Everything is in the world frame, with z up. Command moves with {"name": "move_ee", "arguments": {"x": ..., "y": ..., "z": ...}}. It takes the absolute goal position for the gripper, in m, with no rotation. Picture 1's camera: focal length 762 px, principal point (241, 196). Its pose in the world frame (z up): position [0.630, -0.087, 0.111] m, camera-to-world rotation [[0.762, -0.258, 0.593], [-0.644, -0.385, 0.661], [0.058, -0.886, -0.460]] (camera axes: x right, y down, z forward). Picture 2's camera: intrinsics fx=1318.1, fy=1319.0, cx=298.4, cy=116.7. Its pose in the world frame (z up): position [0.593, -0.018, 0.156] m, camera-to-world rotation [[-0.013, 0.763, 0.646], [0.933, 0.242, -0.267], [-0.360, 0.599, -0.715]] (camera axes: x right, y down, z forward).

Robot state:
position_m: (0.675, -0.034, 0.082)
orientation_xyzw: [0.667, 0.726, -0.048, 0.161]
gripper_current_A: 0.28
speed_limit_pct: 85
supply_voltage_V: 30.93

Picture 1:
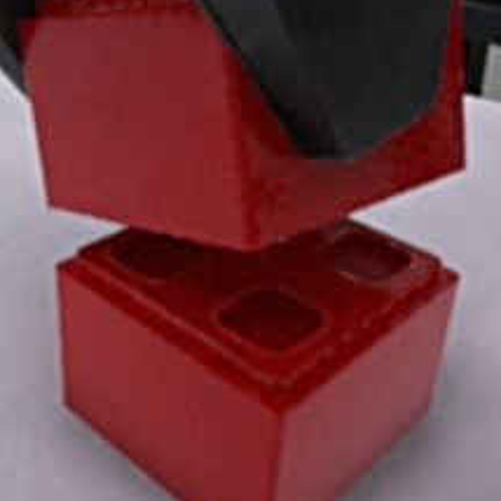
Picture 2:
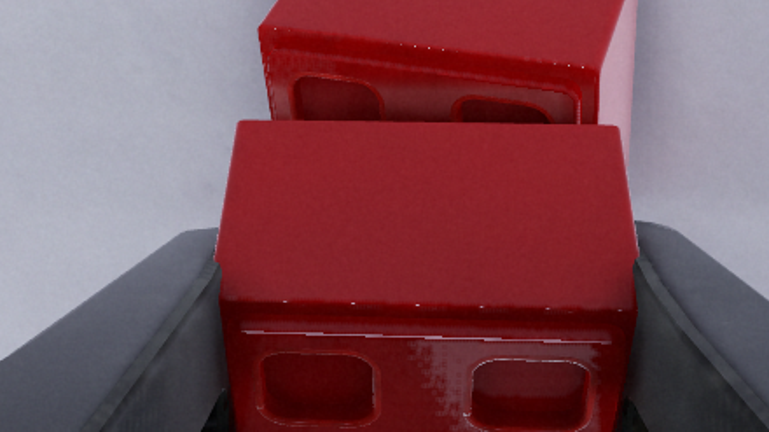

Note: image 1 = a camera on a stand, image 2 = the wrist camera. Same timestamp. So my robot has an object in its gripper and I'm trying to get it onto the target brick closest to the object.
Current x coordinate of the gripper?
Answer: 0.675
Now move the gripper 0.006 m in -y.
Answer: {"name": "move_ee", "arguments": {"x": 0.675, "y": -0.040, "z": 0.082}}
